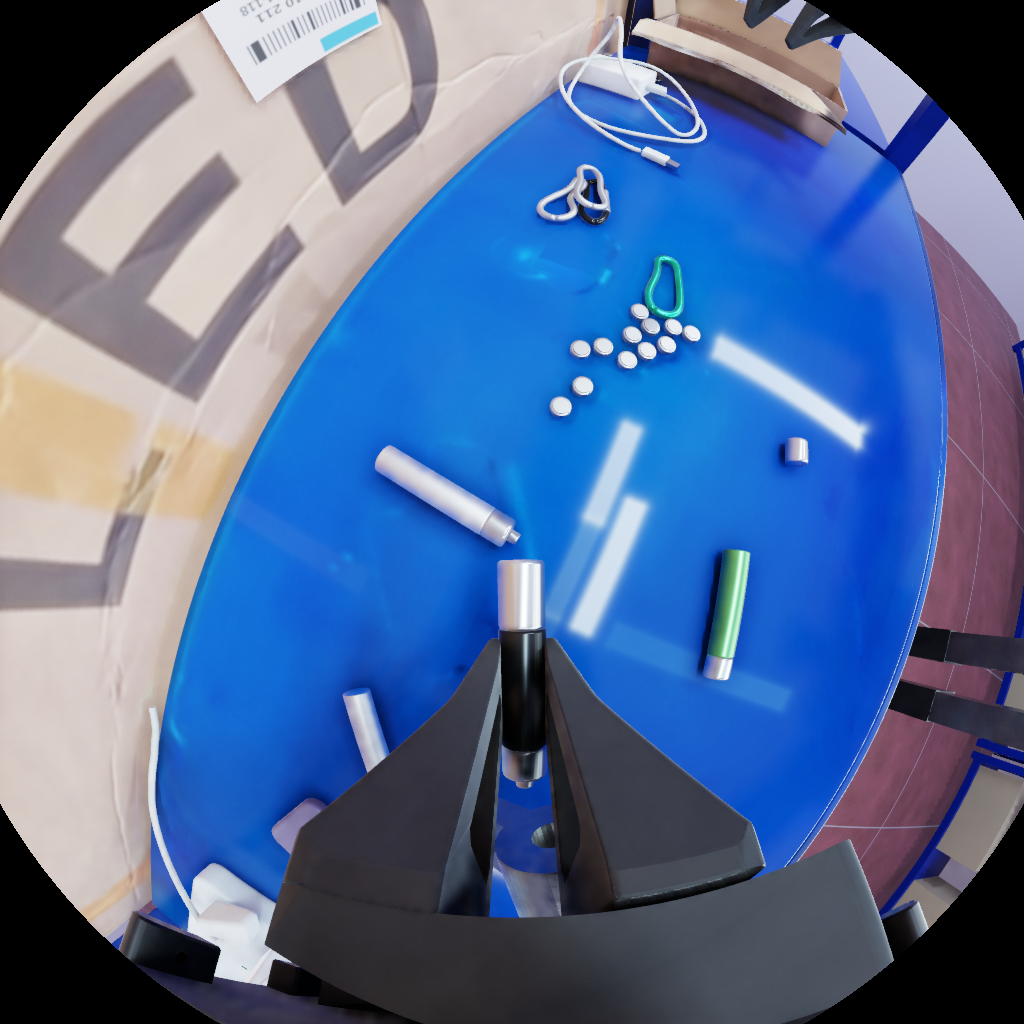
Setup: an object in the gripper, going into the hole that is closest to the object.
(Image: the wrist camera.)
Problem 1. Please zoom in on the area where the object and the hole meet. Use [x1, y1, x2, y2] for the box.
[390, 650, 660, 920]
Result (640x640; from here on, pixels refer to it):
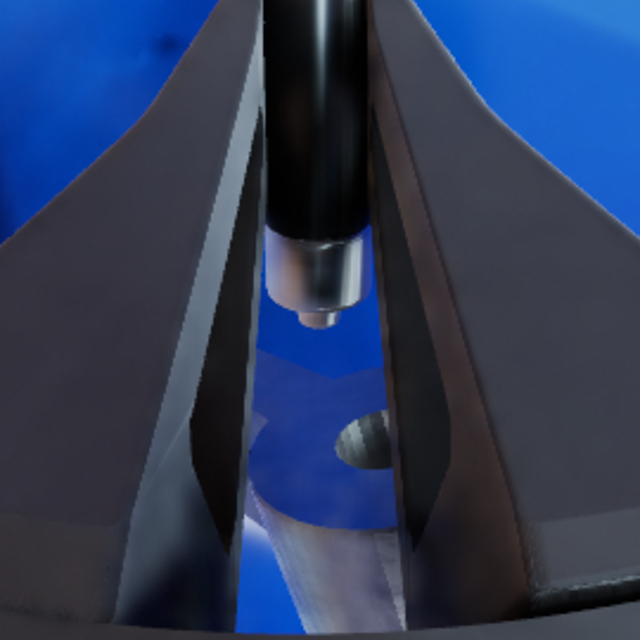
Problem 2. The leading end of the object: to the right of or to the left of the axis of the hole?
Left
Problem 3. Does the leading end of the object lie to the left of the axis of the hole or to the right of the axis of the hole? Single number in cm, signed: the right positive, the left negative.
-0.41
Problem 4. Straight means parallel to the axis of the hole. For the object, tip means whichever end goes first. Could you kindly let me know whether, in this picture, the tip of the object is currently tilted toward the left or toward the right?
The tip is tilted toward the left.
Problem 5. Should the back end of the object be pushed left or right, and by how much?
Left, 12°
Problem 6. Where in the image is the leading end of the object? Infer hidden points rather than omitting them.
(319, 320)
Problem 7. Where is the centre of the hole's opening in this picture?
(386, 438)
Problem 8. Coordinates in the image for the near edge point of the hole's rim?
(395, 467)
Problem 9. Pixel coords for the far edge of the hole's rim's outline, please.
(378, 411)
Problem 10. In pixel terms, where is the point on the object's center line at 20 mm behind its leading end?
(317, 175)
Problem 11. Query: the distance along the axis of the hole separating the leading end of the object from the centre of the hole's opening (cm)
2.21 cm
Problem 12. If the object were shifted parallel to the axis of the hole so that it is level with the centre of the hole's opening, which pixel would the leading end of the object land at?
(356, 450)
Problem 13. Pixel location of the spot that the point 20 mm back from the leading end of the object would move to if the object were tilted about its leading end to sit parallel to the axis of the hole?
(281, 180)
